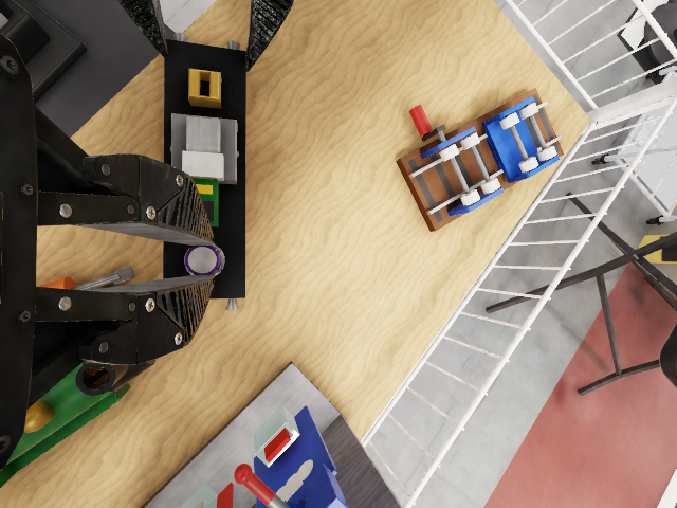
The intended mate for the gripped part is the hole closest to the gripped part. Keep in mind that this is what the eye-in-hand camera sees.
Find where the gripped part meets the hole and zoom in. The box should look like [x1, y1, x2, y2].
[150, 180, 260, 290]
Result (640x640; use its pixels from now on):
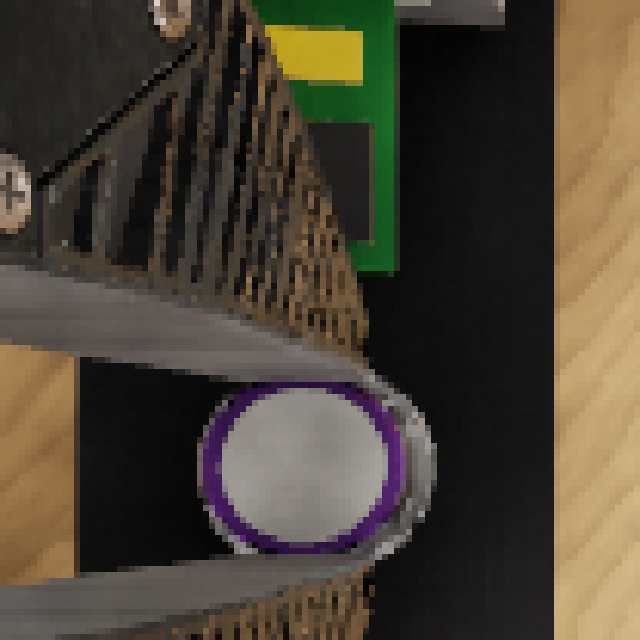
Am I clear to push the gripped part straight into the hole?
Yes. It's lined up and straight, so guide it straight in.
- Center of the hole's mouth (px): (316, 468)
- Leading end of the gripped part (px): (310, 466)
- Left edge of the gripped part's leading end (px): (211, 467)
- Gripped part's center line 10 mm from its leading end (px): (304, 465)
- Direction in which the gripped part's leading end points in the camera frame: [-0.30, 0.03, 0.95]
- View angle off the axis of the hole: 5°
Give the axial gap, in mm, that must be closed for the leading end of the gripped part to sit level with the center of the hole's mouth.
Can't tell exactly from nearly end-on: roughly 0 to 15 mm. A side view would settle it.
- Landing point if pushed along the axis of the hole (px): (320, 465)
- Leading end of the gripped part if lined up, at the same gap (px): (306, 470)
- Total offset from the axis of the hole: 0.5 mm
